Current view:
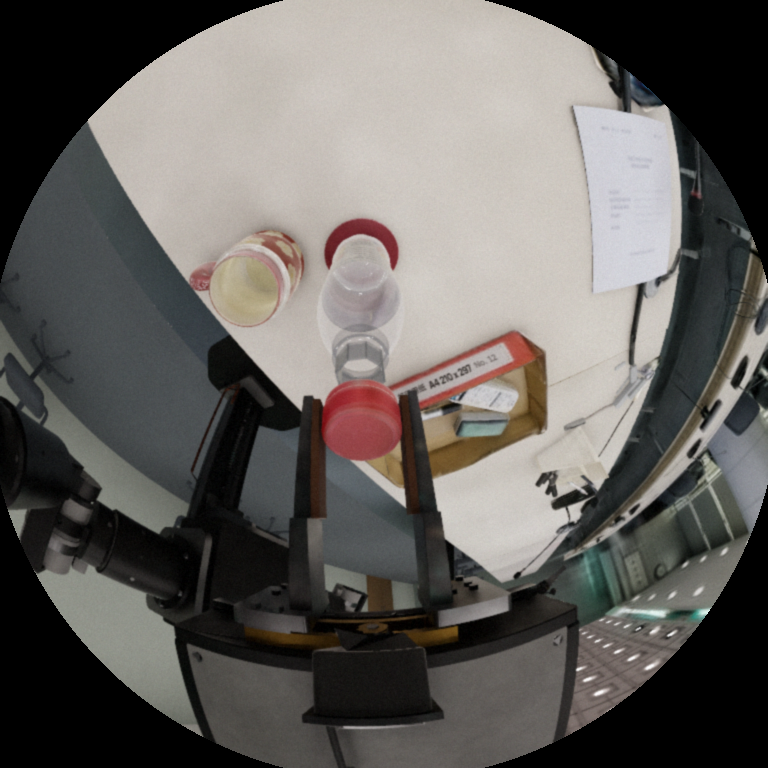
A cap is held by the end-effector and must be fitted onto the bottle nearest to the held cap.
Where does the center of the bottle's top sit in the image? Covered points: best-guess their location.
(360, 377)
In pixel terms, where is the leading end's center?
(361, 408)
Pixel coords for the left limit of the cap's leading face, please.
(324, 408)
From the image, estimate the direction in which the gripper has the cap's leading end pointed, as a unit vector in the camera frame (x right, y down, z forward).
[-0.08, -0.58, 0.81]
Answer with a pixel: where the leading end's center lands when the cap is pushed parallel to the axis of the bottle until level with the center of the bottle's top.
(360, 369)
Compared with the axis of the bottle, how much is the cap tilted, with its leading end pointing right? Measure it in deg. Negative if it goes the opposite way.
0
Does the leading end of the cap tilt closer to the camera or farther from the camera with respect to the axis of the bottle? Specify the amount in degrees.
Farther, 6°
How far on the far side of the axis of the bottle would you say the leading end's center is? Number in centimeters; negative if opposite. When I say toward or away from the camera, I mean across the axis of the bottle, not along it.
-0.50
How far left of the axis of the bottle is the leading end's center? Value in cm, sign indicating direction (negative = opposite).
-0.03
